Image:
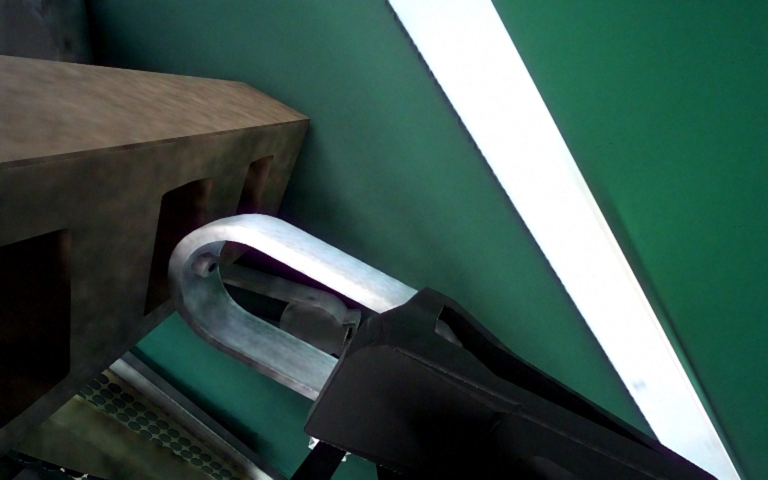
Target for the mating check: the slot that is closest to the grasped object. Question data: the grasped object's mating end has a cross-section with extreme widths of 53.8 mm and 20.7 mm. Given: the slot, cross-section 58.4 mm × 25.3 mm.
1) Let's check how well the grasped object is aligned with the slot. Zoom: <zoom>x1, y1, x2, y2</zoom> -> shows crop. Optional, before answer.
<zoom>90, 60, 450, 420</zoom>
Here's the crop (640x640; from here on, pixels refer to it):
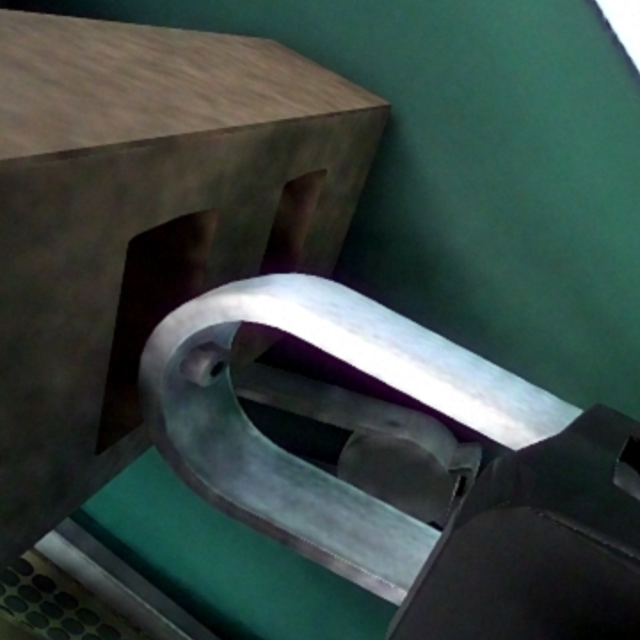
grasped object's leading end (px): (172, 339)
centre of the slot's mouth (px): (156, 332)
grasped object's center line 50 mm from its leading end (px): (378, 447)
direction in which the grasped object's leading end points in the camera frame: [-0.88, -0.47, -0.01]
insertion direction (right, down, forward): [-0.89, -0.45, -0.09]
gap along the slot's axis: 4.4 mm
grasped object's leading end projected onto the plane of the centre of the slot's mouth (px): (153, 330)
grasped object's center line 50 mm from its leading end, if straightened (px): (384, 440)
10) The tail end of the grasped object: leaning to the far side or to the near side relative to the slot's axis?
near side
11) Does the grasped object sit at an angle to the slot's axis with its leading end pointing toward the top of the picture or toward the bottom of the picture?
up
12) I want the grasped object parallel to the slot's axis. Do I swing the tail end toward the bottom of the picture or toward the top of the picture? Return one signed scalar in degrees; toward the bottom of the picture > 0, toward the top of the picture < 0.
-2
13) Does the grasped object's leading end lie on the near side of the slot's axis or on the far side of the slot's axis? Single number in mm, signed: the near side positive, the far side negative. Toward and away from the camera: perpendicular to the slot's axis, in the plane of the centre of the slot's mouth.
1.9
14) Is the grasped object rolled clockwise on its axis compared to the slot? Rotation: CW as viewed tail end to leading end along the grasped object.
yes
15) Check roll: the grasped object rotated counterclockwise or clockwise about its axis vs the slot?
clockwise
